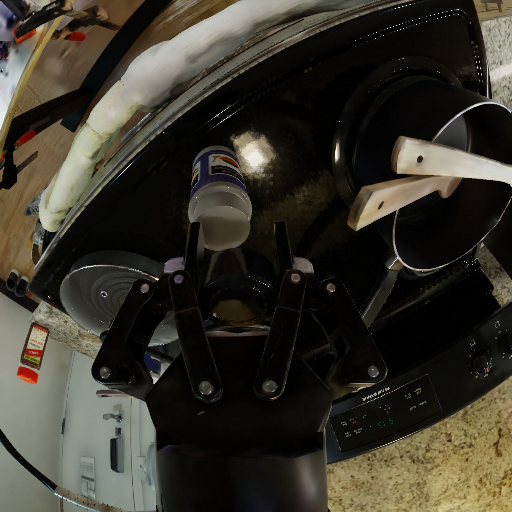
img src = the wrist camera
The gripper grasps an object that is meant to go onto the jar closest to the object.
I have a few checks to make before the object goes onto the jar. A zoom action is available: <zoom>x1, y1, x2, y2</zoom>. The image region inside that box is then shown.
<zoom>140, 130, 330, 320</zoom>
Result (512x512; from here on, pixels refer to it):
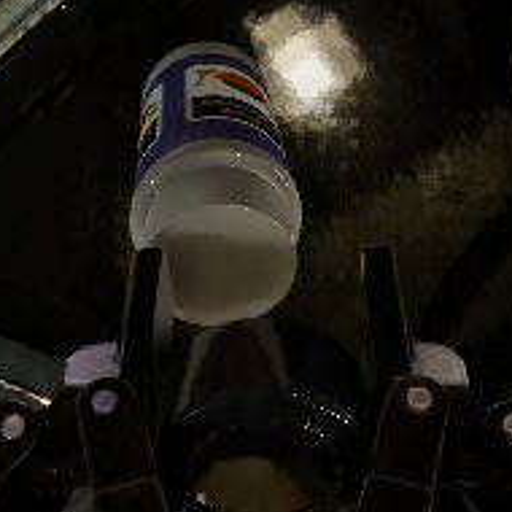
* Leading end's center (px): (263, 397)
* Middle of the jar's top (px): (220, 269)
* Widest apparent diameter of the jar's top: 154 px
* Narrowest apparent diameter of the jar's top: 122 px
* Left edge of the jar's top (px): (143, 279)
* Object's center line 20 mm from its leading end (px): (264, 467)
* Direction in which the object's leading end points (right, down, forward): [-0.07, -0.64, 0.77]
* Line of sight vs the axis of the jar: 38°
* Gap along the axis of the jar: 37 mm
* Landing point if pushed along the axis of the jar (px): (247, 289)
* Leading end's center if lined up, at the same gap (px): (231, 377)
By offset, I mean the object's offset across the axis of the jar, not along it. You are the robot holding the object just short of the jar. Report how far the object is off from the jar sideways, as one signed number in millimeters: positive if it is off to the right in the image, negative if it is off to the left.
+6 mm
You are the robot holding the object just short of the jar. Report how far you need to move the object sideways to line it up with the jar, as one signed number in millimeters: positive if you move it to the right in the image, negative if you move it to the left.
-6 mm
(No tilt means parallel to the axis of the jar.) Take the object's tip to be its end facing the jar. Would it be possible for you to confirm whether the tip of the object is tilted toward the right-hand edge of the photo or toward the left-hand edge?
It is tilted toward the right-hand edge.
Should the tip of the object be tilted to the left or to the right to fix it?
The tip should be tilted to the left.
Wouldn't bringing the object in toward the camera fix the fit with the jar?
Yes
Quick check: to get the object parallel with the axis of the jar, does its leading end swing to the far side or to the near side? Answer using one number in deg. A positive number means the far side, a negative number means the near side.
-4
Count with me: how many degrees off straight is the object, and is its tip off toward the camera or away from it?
4 degrees, away from the camera.
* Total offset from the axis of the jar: 10 mm
